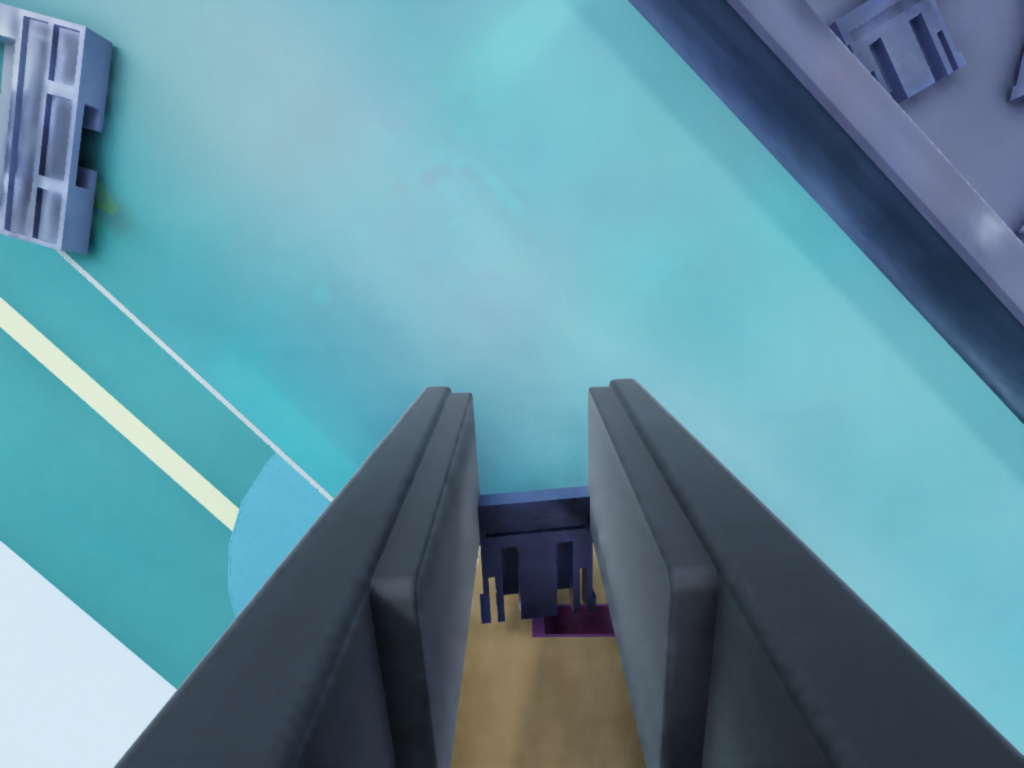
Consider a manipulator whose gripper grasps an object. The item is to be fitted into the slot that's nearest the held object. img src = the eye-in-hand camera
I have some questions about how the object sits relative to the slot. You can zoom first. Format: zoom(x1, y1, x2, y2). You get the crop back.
zoom(270, 268, 770, 768)
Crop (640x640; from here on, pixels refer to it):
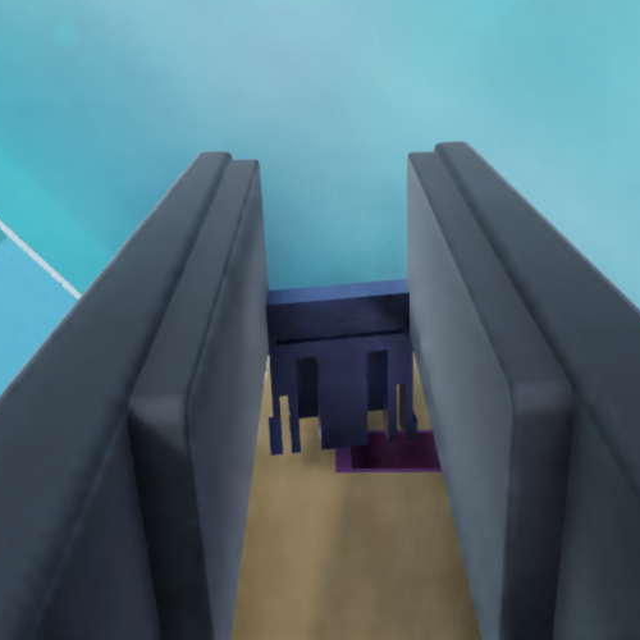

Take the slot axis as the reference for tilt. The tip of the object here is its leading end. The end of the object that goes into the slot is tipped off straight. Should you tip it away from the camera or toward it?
toward

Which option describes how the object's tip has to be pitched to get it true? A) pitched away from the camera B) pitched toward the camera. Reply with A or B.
B

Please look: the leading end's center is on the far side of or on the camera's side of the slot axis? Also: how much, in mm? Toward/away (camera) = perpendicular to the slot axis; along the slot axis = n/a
4.4 mm to the camera's side

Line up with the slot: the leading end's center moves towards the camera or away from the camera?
Away

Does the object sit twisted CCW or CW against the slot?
It sits twisted 8° CCW.

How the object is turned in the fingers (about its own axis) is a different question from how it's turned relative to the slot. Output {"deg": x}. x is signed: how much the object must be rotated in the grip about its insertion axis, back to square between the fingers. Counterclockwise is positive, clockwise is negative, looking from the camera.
{"deg": -7}

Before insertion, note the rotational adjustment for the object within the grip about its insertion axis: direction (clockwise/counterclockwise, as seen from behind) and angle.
Clockwise, 7°

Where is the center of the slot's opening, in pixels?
[436, 449]

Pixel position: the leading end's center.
[342, 437]

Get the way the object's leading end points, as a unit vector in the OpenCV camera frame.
[0.04, 0.96, 0.27]

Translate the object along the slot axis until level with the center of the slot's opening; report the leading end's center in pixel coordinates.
[343, 467]
